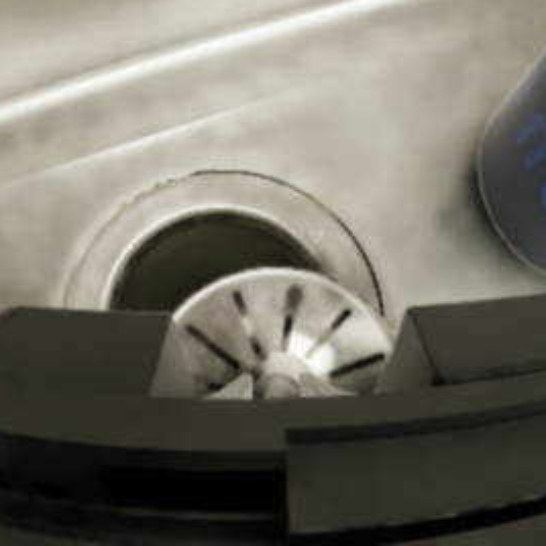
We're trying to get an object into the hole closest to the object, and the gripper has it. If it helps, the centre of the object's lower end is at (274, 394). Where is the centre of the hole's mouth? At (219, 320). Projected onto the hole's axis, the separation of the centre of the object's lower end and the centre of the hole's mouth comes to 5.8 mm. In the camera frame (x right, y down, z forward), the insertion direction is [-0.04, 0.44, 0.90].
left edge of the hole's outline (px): (56, 311)
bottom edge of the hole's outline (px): (217, 490)
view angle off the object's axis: 6 degrees
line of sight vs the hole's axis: 9 degrees
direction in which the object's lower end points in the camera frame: [-0.04, 0.36, 0.93]
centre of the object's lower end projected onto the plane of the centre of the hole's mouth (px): (273, 394)

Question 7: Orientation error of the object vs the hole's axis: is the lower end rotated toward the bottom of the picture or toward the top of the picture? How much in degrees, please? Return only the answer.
up, 5 degrees

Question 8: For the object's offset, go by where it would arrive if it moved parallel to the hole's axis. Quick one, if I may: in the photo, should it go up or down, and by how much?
Up, 26 mm

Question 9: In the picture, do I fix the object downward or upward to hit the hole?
Fix it upward in the picture.
